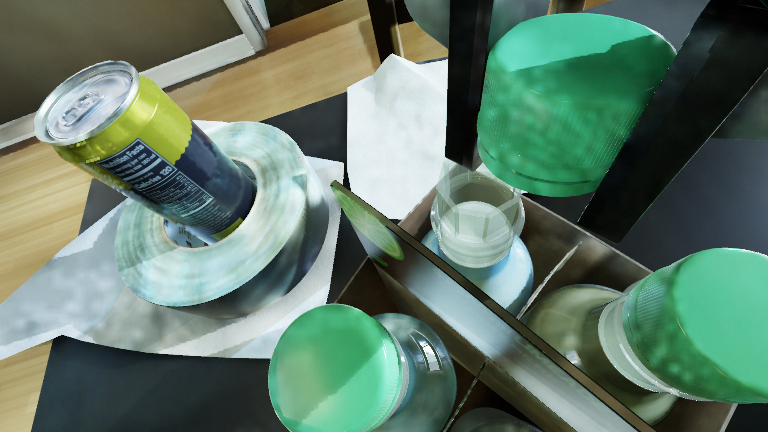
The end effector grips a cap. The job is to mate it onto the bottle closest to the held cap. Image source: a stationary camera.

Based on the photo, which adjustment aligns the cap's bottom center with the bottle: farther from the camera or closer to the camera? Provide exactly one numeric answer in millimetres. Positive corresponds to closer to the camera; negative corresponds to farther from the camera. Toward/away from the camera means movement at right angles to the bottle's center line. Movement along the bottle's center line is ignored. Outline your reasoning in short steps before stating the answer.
Bottom at [545, 146], bottle at [479, 180]
Gap along the axis ≈ 16.0 mm
Pushed straight on, it lands at [530, 190]
Its miss has a component of 1.5 px closer to the camera
Scale that way ≈ 3.64 px/mm
Offset = 1.5 / 3.64 = 0.4 mm
Answer: -0.4
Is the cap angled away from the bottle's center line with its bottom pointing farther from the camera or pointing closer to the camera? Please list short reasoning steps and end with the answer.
If it were straight, the cap would be seen about 40° from end-on
It's seen about 50° from end-on
Its upper end leans 50 - 40 = 10° farther from the camera, so its bottom points closer to the camera
Answer: Closer
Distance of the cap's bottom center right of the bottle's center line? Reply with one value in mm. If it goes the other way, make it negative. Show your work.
Bottom at [545, 146], bottle at [479, 180]
Gap along the axis ≈ 16.0 mm
Pushed straight on, it lands at [530, 190]
Its miss has a component of 52.0 px right
Scale that way ≈ 4.49 px/mm
Offset = 52.0 / 4.49 = 11.6 mm
Answer: 11.6
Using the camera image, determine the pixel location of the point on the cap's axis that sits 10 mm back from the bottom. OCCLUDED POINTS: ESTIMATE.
[562, 99]
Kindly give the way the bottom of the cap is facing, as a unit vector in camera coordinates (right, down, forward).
[0.12, 0.60, 0.79]
